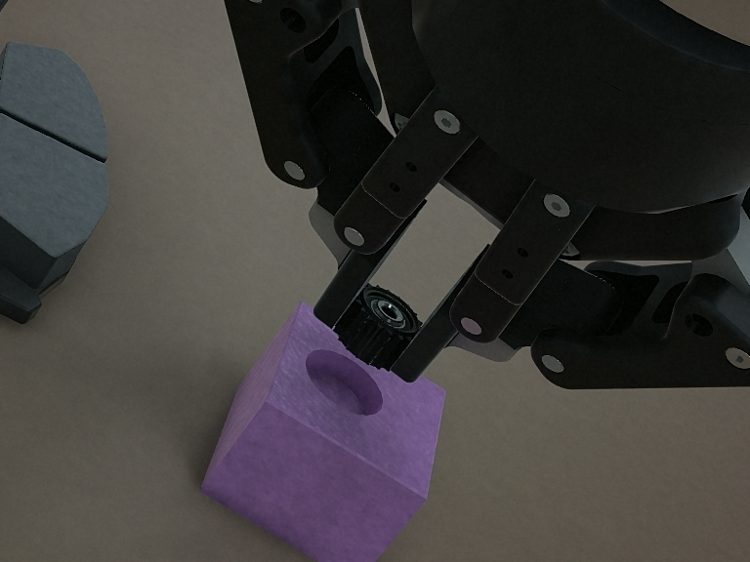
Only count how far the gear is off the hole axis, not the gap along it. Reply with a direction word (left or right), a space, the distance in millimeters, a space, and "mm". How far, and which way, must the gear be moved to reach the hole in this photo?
right 1.6 mm
